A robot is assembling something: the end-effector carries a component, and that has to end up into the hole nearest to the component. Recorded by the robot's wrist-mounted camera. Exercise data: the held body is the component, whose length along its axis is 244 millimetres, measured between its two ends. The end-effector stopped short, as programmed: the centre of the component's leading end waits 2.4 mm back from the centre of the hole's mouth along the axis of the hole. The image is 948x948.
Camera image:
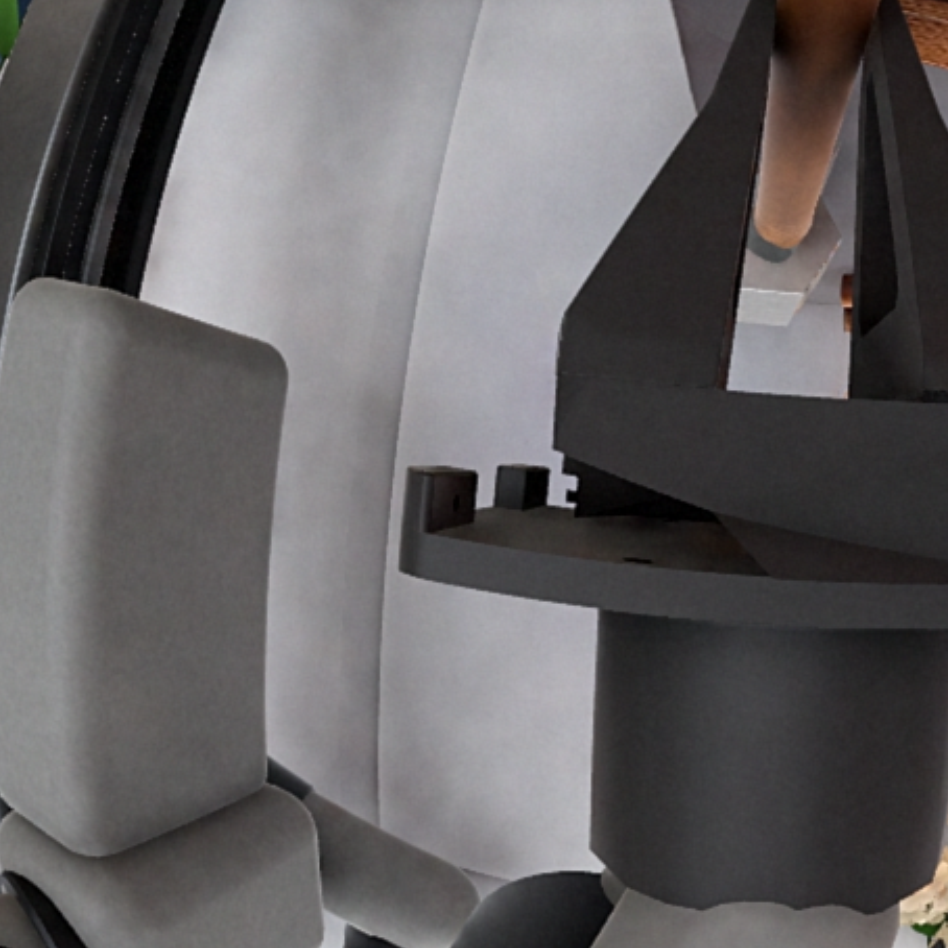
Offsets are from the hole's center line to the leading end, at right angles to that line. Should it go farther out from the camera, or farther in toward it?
Farther in toward the camera, 4.1 mm.

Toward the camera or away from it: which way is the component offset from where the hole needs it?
Away

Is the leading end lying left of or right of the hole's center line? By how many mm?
right, 2.4 mm

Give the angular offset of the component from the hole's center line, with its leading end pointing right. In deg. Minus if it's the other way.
1
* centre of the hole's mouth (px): (772, 231)
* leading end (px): (783, 219)
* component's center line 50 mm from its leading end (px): (793, 165)
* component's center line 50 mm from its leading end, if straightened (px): (797, 165)
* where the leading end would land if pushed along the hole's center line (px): (782, 221)
